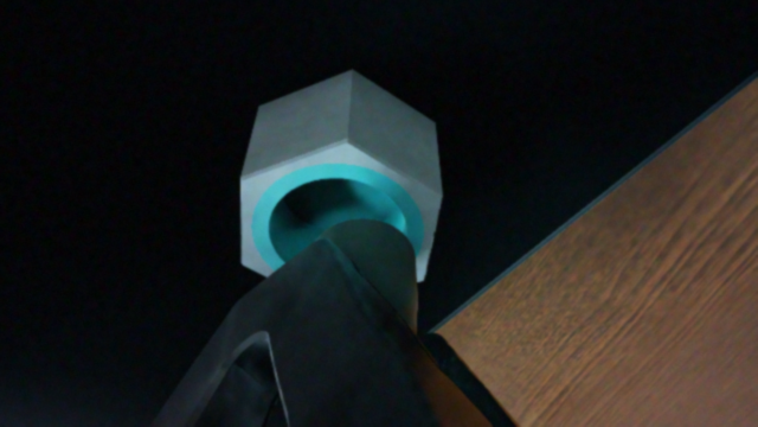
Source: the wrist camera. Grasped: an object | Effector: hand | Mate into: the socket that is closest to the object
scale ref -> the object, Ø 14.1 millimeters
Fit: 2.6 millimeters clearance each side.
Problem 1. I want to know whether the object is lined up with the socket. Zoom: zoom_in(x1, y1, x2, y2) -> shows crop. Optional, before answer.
zoom_in(270, 127, 570, 427)
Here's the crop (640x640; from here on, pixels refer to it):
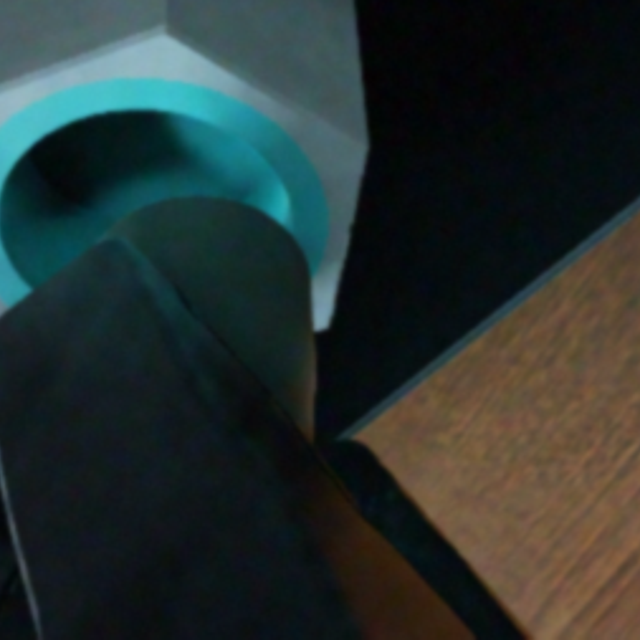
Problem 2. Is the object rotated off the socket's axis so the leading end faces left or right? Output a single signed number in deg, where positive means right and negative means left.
0.3
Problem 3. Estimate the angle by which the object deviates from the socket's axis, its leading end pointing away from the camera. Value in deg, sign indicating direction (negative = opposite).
4.8
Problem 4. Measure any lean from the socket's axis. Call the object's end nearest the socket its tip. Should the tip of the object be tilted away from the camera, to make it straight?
No
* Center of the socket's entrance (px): (144, 227)
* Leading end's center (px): (198, 281)
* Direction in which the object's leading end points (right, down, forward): [0.01, -0.57, 0.82]
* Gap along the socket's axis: 5 mm
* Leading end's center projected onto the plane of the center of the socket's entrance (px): (200, 229)
